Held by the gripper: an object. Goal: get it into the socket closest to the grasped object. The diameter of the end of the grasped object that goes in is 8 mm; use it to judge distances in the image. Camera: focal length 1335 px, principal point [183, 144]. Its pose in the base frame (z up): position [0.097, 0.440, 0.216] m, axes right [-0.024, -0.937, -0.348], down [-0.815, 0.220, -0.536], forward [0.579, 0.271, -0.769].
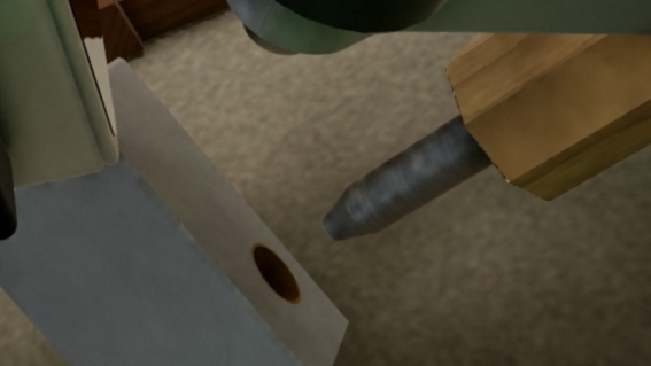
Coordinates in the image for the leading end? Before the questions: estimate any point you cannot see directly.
[331, 229]
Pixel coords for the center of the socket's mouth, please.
[276, 273]
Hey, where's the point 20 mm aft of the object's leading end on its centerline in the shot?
[440, 161]
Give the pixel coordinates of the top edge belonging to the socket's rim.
[256, 246]
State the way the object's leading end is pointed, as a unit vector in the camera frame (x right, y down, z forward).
[-0.68, 0.49, 0.54]
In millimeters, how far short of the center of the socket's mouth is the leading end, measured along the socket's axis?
13 mm
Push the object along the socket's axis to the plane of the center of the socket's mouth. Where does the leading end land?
[263, 280]
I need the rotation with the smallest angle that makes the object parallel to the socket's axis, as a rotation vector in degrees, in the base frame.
[5, 5, 9]
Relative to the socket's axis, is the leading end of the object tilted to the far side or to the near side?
far side
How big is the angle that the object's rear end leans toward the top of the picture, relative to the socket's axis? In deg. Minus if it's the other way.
-4.4
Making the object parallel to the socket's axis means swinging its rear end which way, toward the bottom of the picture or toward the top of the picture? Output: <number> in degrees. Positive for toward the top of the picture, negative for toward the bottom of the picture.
4.4
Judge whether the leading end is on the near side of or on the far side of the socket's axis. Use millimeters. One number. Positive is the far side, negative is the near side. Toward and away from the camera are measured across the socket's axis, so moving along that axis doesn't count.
-6
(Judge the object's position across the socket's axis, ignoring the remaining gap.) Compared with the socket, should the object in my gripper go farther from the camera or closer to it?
It should go farther from the camera.
